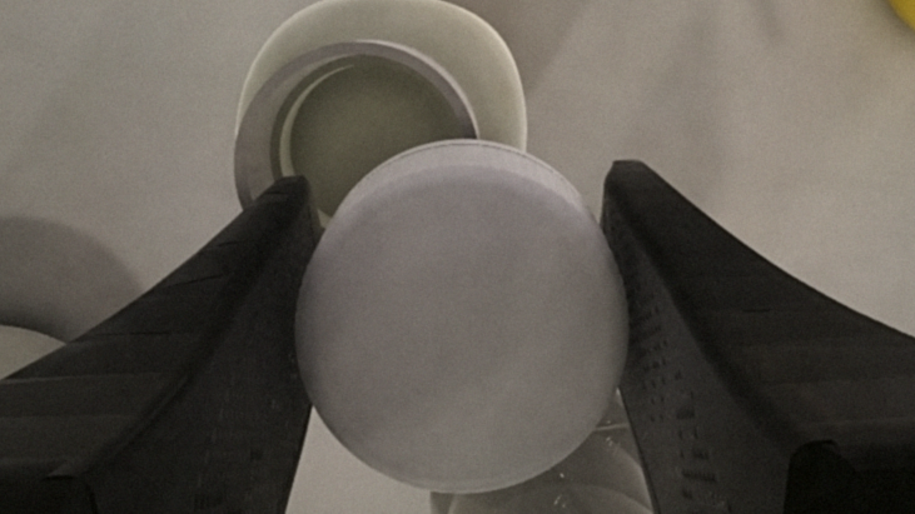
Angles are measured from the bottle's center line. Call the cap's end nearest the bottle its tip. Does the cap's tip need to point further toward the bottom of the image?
Yes

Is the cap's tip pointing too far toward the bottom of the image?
No

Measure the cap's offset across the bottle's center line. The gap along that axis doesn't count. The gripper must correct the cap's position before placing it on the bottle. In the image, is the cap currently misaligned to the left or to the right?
To the right

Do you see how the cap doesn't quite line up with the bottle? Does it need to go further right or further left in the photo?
It needs to go further left.

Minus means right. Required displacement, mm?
14 mm

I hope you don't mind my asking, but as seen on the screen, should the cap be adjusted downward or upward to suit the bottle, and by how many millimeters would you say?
Upward, 16 mm

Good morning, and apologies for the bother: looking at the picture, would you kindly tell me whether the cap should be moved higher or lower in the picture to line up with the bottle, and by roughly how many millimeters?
Higher, by 16 mm
